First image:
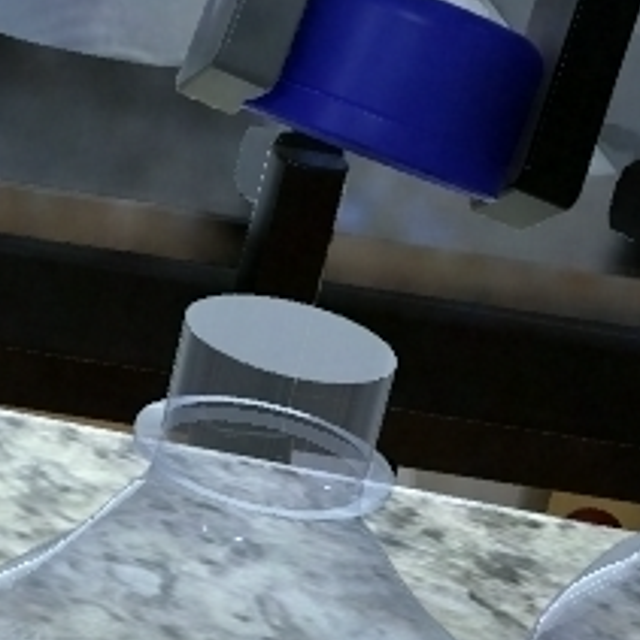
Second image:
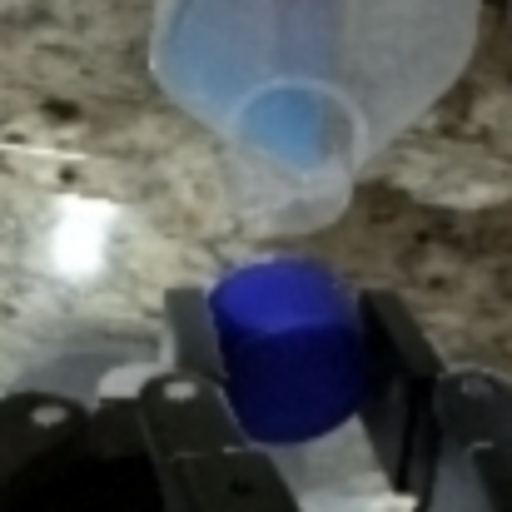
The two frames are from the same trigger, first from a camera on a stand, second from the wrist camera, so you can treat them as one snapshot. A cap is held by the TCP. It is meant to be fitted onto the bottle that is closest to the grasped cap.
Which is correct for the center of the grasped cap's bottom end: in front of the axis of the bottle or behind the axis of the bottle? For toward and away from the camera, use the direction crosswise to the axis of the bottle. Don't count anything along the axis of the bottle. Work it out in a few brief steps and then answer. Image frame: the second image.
The second image: leading end at (275, 326), bottle at (286, 191)
The first image: leading end at (365, 153), bottle at (290, 337)
Let g be the gap along the axis, d the offset away from the second image's camera, and s the offset to the right in the second image
s ≈ 1.0 mm
In the second image it looks 25.2 mm out along the axis: 0.71 g + 0.7 d = 25.2
In the first image it looks 21.9 mm out along the axis: 0.94 g - 0.33 d + 0.07 s = 21.9
Solving: g = 26.4 mm, d = 9.2 mm
Answer: behind

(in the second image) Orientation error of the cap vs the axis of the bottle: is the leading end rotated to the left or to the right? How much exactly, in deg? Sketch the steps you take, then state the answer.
Leading end at (275, 326)
10 mm back along its center line: (282, 360)
If it were straight, that would be at (270, 370)
The difference has a component of 10.6 px to the right
At about 5.53 px/mm, that's 10.6 / 5.53 = 1.9 mm
Its tail end leans asin(1.9 / 10) = 11° that way, so its leading end points to the left
Answer: 11° left

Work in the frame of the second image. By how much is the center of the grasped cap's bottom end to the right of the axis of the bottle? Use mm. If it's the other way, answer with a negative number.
1.0

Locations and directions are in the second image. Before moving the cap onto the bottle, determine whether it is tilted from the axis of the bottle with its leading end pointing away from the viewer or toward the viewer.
away
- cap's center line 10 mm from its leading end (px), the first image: (398, 70)
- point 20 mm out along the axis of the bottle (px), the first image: (331, 176)
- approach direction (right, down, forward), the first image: [-0.23, 0.91, 0.34]
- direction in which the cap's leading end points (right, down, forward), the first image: [-0.36, 0.93, 0.01]
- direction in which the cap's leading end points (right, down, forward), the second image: [-0.06, -0.62, 0.78]
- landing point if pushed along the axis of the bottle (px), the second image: (287, 224)
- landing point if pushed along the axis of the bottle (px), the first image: (310, 369)
